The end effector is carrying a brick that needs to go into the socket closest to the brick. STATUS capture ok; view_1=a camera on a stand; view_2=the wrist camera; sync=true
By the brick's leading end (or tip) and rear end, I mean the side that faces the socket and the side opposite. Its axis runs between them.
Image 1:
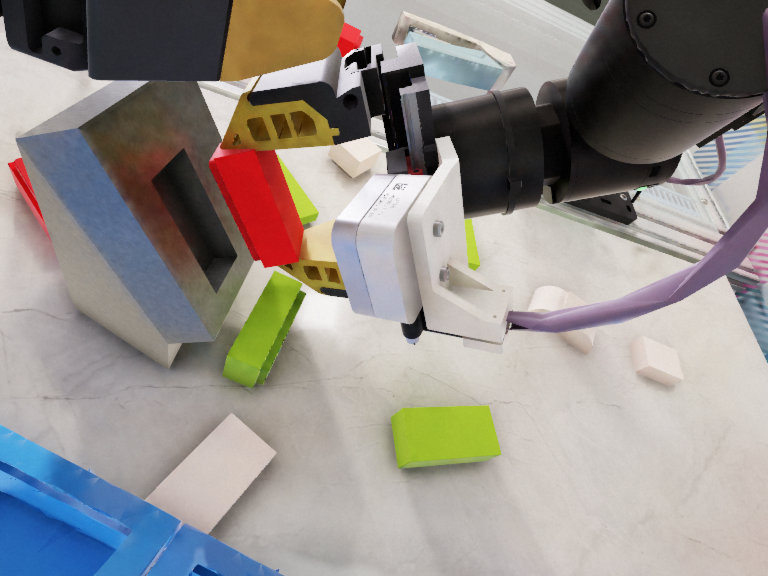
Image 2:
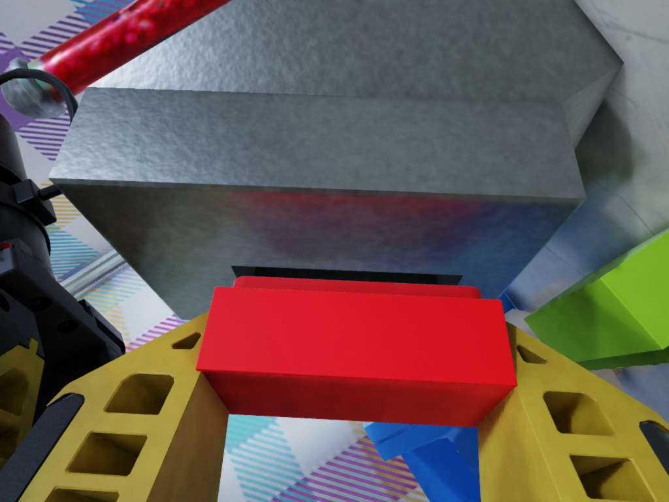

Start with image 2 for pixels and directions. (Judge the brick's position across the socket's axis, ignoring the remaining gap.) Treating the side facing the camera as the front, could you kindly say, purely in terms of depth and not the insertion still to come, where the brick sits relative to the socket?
In front of it
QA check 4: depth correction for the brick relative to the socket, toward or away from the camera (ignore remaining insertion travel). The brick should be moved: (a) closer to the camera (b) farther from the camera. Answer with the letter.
b
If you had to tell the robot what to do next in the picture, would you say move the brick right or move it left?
I'd say move it left.
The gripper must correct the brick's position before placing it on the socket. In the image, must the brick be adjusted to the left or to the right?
To the left
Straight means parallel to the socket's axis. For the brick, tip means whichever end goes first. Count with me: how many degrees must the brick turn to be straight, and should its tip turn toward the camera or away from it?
8 degrees, toward the camera.
